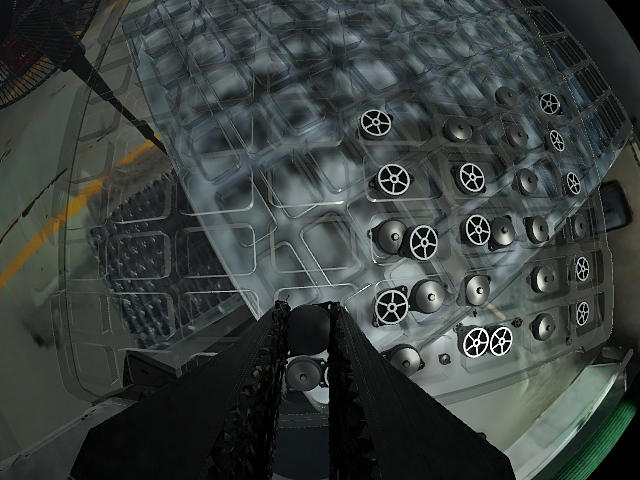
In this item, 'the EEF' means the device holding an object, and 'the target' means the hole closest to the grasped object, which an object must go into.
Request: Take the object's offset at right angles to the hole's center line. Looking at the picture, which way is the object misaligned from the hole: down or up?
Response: Down

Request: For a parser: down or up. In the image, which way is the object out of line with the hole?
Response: down

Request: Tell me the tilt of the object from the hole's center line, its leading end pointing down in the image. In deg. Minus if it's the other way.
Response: 8.5

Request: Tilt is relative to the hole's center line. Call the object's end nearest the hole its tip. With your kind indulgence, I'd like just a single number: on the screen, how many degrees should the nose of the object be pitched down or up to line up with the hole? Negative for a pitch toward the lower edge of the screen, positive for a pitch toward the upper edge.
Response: +8.5°

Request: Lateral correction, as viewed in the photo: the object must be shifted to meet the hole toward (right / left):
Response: Right

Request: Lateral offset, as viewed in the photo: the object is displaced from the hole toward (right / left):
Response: Left
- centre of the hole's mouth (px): (318, 313)
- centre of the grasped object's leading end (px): (309, 329)
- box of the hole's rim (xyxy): [272, 282, 363, 342]
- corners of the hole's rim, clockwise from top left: (272, 288), (359, 282), (363, 335), (276, 342)
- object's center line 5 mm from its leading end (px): (309, 330)
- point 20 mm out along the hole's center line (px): (319, 320)

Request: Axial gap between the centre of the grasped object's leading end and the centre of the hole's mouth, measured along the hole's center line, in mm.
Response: Can't tell exactly from nearly end-on: roughly 27 to 41 mm. A side view would help.
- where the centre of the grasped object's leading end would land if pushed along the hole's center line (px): (309, 316)
